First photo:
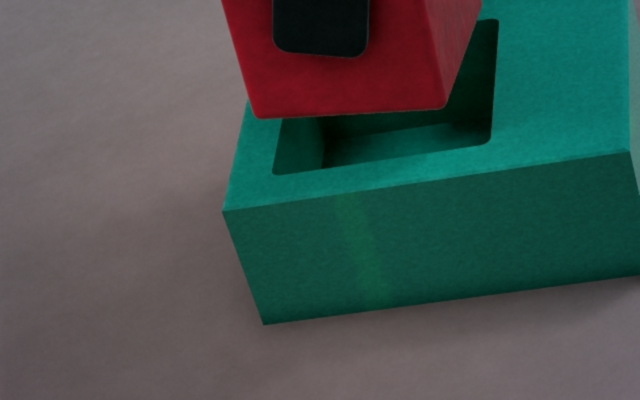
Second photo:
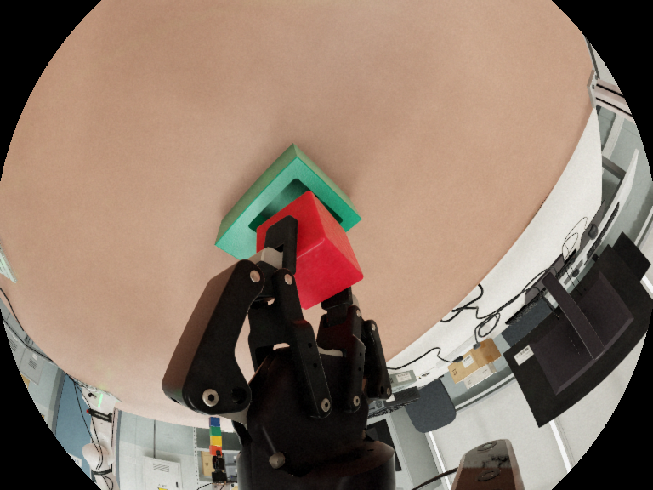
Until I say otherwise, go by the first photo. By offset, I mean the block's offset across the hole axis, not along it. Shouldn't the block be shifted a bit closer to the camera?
Yes
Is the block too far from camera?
Yes
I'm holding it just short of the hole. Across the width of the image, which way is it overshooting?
To the left.
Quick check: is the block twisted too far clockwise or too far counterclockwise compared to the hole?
clockwise
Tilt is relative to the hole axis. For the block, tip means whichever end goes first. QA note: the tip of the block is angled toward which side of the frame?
Left
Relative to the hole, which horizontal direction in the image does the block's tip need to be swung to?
Right
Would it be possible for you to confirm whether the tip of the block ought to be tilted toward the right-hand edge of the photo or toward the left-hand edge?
It ought to be tilted toward the right-hand edge.
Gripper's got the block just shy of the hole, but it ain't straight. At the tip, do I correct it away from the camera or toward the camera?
Away
